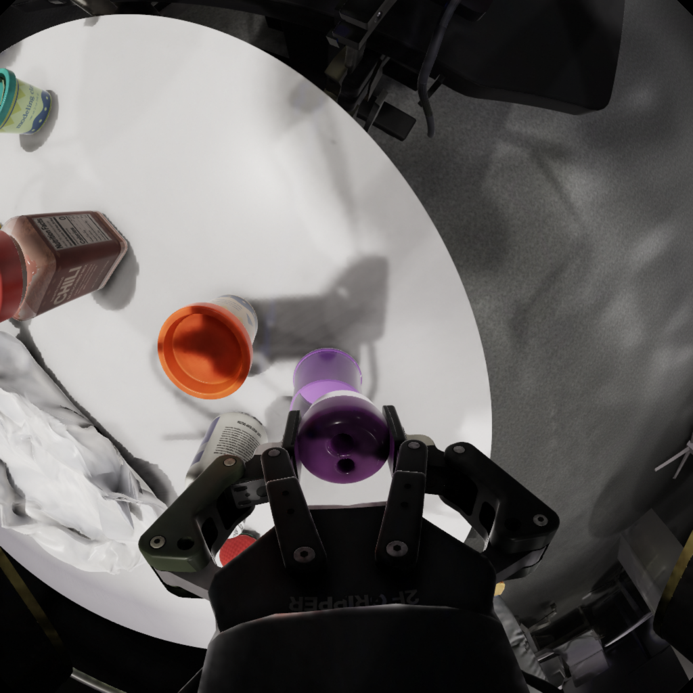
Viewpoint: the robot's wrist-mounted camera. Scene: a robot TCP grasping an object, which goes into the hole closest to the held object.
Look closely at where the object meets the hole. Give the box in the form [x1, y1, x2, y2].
[230, 320, 420, 510]
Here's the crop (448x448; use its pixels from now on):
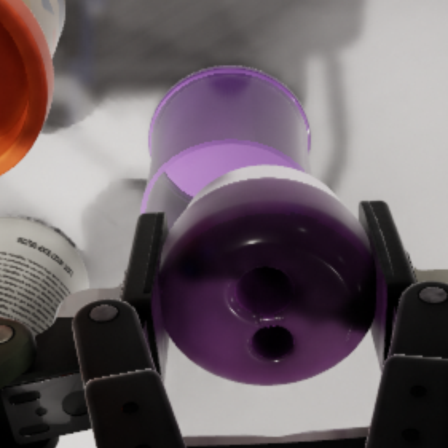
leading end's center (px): (265, 243)
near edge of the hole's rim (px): (226, 143)
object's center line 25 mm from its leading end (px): (268, 306)
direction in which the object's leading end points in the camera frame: [-0.04, -0.30, 0.95]
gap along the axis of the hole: 10.1 mm
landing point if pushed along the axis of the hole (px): (263, 219)
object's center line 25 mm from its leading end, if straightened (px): (271, 312)

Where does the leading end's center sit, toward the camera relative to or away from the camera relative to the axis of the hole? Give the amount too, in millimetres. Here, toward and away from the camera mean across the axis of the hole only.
away, 0.4 mm

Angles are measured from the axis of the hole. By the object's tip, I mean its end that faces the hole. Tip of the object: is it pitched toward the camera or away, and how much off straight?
Away, 4°
